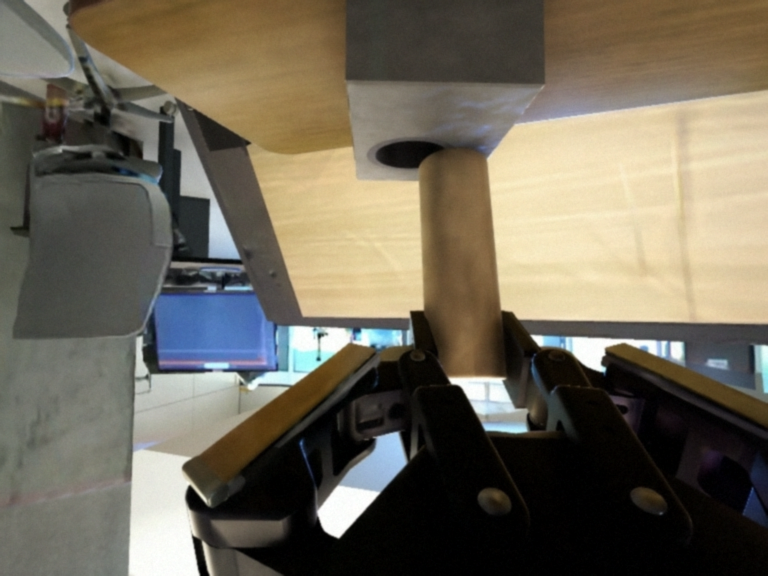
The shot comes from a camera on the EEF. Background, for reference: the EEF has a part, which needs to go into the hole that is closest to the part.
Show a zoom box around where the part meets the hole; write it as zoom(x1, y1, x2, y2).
zoom(280, 80, 590, 390)
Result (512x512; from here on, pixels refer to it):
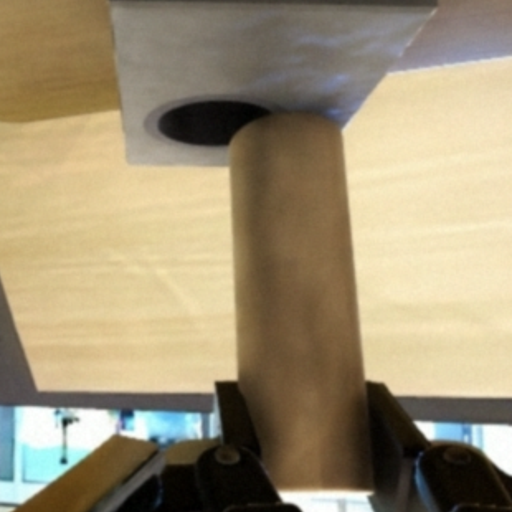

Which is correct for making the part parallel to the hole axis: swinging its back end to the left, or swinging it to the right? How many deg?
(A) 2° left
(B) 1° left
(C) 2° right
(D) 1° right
A

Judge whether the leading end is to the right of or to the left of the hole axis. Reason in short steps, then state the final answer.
Leading end at x=284, y=143, hole at x=217, y=125
Gap along the axis ≈ 3.3 mm
Pushed straight in, it lands at x=284, y=131
Its miss has a component of 67.5 px to the right
Scale that way ≈ 3.9 px/mm
Offset = 67.5 / 3.9 = 17.3 mm
So: Right

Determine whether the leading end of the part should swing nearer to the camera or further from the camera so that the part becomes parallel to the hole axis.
Nearer

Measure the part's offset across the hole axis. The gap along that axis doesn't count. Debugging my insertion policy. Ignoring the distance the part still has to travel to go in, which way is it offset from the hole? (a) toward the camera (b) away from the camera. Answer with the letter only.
b
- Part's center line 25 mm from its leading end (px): x=290, y=231
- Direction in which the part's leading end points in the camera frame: [-0.01, -0.96, 0.28]
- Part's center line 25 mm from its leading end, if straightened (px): x=285, y=238
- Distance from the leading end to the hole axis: 18.4 mm
